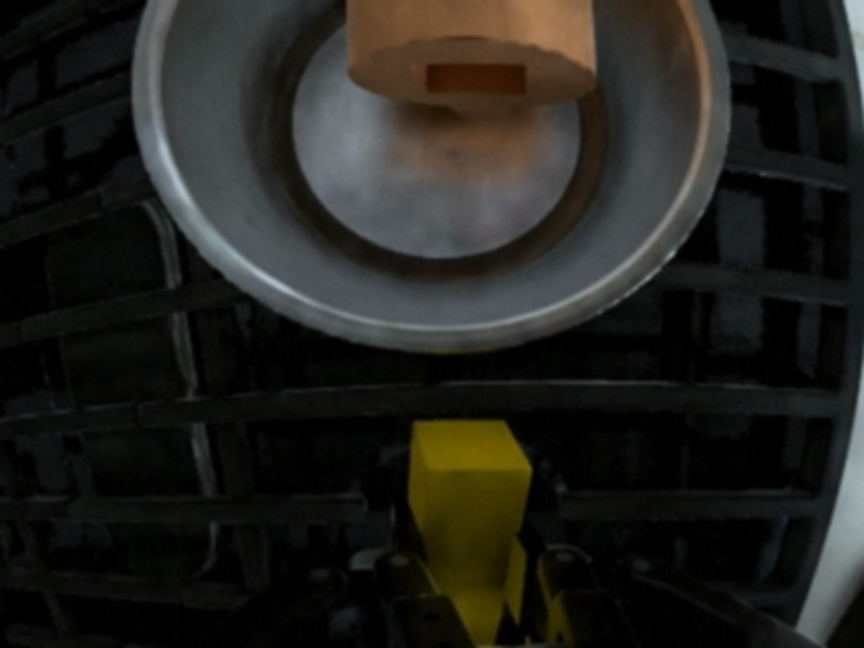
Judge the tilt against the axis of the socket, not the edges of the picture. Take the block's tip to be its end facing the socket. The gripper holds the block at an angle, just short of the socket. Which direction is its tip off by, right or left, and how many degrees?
Right, 2 degrees
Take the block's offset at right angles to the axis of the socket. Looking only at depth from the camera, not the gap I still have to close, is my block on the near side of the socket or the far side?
It's on the near side.
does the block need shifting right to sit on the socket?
no
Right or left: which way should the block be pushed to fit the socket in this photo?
It should be pushed to the left.
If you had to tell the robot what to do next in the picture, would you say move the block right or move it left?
I'd say move it left.
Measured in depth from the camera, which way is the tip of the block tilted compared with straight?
Toward the camera
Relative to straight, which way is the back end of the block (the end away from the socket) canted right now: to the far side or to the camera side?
Far side
